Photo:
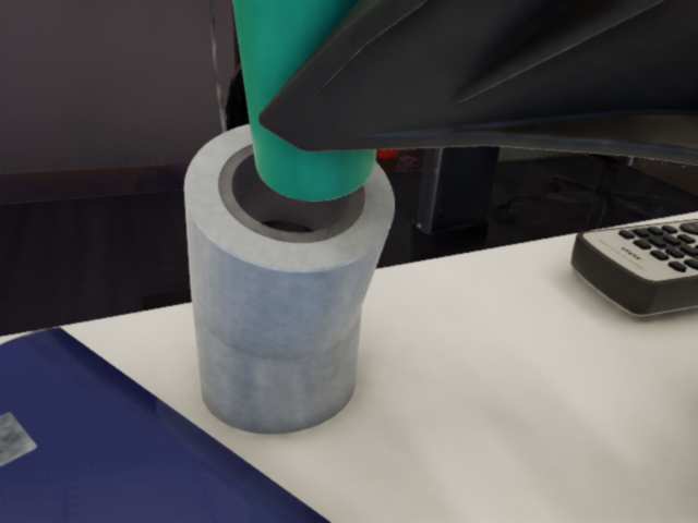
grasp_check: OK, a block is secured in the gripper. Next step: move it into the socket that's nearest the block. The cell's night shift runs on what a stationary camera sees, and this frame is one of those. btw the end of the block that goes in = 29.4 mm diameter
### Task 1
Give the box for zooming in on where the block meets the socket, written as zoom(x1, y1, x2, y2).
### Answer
zoom(140, 0, 510, 370)
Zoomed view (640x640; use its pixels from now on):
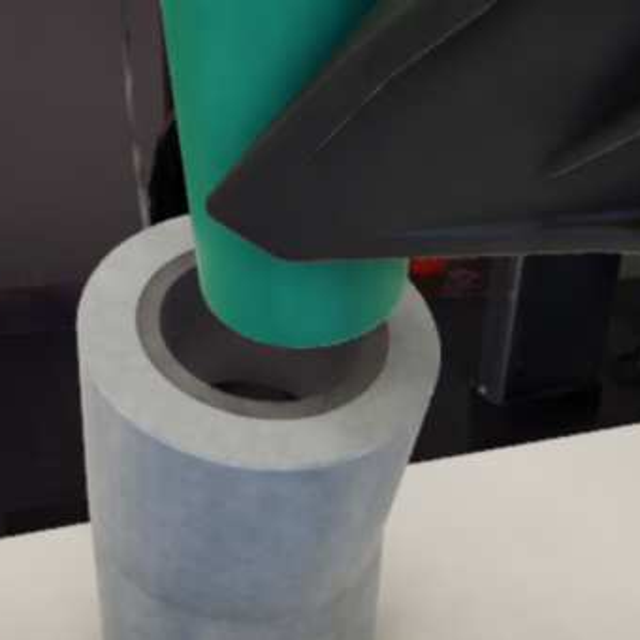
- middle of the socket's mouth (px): [265, 323]
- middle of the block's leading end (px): [304, 278]
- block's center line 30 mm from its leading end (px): [295, 82]
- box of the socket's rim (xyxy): [159, 253, 367, 402]
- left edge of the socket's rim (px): [160, 304]
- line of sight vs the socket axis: 46°
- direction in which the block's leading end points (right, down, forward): [-0.01, 0.63, 0.78]
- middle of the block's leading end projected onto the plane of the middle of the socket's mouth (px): [295, 326]
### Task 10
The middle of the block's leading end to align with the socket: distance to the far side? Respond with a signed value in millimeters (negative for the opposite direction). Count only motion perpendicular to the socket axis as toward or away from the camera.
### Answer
-0.3
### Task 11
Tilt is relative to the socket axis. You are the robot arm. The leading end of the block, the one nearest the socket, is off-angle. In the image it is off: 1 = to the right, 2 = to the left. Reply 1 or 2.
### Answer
1
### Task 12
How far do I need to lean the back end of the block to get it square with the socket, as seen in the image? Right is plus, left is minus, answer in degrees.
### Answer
10°
